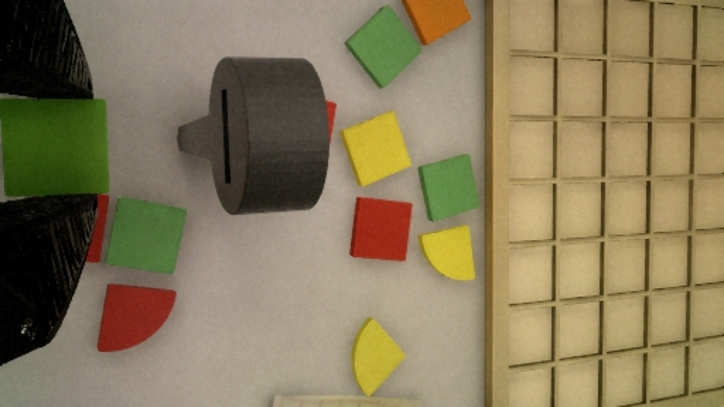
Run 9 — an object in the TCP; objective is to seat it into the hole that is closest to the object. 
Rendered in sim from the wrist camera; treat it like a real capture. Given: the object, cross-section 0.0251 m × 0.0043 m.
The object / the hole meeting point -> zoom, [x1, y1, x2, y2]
[0, 0, 380, 380]
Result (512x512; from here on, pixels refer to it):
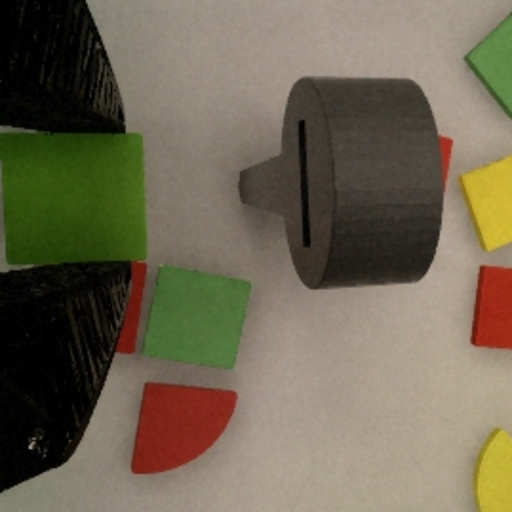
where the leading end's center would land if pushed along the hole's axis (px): (306, 192)
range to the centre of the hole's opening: 21.8 cm
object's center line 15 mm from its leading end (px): (63, 198)
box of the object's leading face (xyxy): [142, 132, 147, 261]
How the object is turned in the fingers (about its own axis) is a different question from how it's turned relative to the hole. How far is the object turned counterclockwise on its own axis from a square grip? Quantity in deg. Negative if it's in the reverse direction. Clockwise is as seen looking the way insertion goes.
-1.5
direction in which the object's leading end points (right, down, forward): [0.95, -0.04, 0.29]
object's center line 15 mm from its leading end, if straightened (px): (63, 199)
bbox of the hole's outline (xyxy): [298, 119, 310, 247]
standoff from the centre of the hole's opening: 32 mm
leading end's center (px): (145, 197)
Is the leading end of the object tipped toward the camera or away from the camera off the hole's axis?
toward
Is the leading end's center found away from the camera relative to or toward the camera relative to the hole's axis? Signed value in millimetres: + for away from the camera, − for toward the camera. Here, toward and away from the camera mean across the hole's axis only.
-2
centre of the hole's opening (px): (304, 184)
